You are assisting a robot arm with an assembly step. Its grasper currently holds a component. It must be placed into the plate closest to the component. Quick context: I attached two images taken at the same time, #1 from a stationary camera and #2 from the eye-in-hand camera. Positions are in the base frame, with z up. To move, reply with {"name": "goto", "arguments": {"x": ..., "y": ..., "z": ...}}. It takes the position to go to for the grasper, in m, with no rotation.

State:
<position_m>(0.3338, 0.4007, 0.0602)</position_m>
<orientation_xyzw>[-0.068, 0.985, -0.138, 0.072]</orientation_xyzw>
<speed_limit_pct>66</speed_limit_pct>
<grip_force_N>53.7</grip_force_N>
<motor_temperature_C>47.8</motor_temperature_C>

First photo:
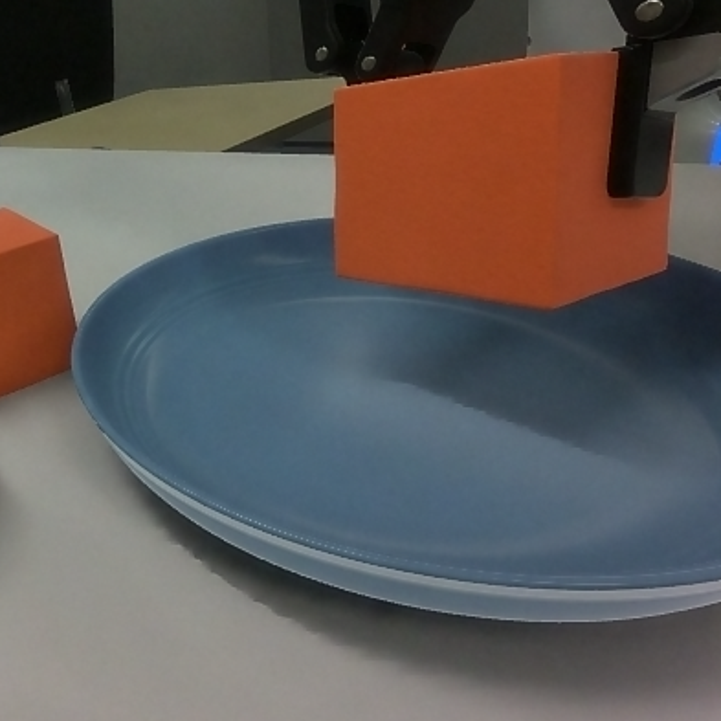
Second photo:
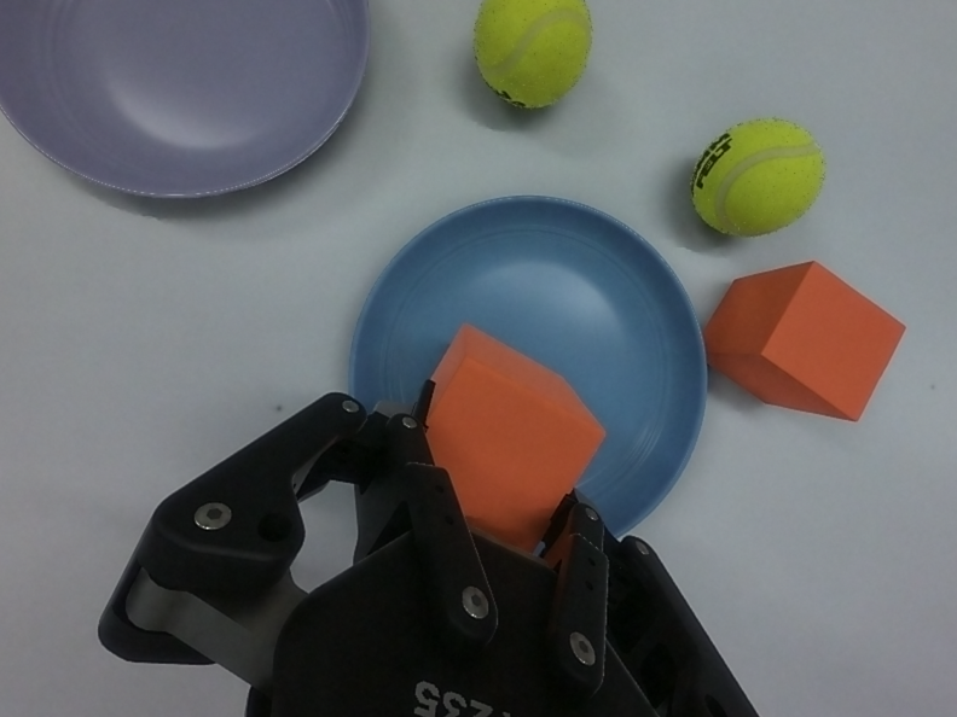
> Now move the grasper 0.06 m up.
{"name": "goto", "arguments": {"x": 0.3338, "y": 0.4007, "z": 0.1202}}
